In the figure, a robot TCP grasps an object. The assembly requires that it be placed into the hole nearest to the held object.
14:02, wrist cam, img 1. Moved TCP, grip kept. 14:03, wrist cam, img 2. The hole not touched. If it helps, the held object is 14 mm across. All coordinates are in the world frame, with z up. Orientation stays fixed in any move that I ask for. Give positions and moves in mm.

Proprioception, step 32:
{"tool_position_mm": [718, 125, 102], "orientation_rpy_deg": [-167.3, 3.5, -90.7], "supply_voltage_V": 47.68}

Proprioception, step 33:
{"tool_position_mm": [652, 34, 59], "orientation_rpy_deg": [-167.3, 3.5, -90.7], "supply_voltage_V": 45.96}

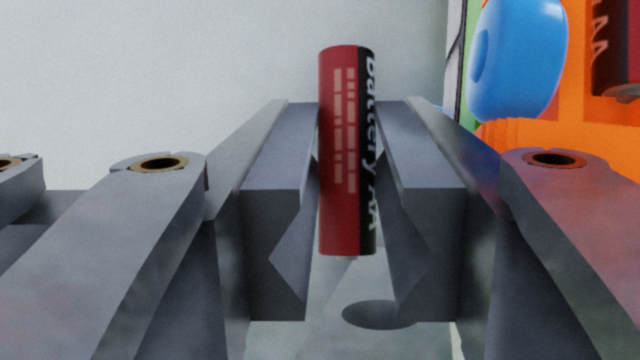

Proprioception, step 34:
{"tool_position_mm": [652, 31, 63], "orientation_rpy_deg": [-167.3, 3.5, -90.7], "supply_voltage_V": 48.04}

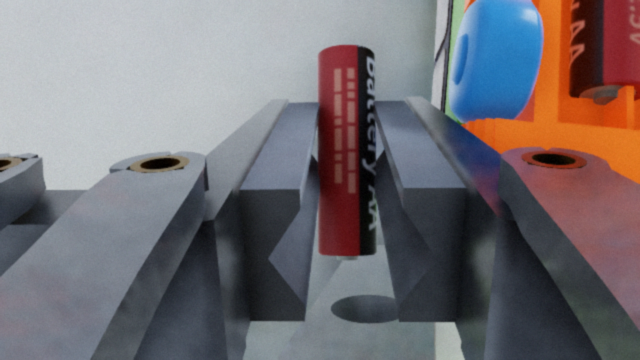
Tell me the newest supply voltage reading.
48.04 V

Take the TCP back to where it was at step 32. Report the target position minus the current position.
[66, 94, 39]
